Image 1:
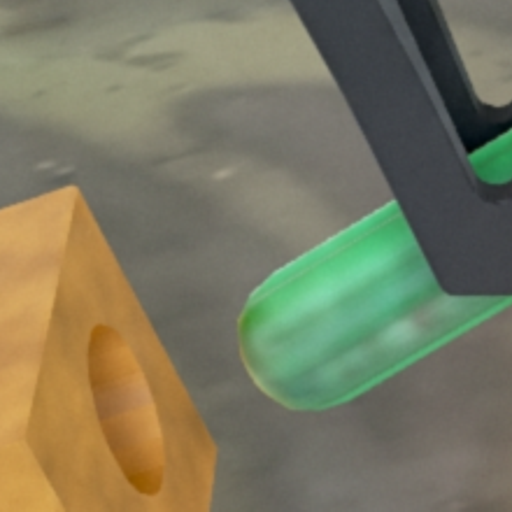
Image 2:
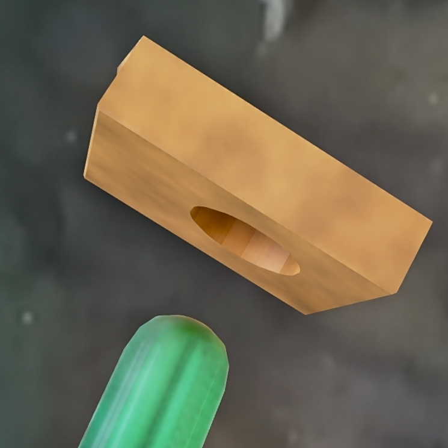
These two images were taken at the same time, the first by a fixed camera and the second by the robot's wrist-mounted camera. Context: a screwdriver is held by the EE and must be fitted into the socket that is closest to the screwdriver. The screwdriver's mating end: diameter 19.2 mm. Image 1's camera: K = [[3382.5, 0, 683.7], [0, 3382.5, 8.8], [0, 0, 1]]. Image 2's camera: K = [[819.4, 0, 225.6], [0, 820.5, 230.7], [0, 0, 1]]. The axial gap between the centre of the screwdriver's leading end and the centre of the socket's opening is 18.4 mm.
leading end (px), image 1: (255, 370)
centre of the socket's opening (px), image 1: (126, 409)
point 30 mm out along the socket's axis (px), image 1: (336, 341)
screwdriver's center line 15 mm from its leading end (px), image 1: (349, 313)
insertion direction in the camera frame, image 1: [-0.94, 0.31, 0.13]
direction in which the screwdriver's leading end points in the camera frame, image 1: [-0.85, 0.51, 0.14]
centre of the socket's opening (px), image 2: (244, 241)
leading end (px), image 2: (193, 324)
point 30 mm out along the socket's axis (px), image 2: (163, 381)
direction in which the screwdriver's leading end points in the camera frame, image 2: [0.36, -0.83, 0.43]
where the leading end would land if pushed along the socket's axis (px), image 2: (242, 240)
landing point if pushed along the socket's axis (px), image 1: (126, 412)

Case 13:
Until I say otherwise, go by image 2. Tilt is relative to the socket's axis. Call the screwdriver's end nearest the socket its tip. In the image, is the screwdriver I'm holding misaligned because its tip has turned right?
No

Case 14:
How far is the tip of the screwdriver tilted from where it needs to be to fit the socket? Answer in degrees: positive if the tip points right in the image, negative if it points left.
-6°

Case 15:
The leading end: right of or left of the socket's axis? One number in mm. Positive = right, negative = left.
0

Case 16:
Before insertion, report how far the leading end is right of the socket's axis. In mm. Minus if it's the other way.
0

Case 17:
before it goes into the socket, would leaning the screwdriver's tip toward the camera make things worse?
no
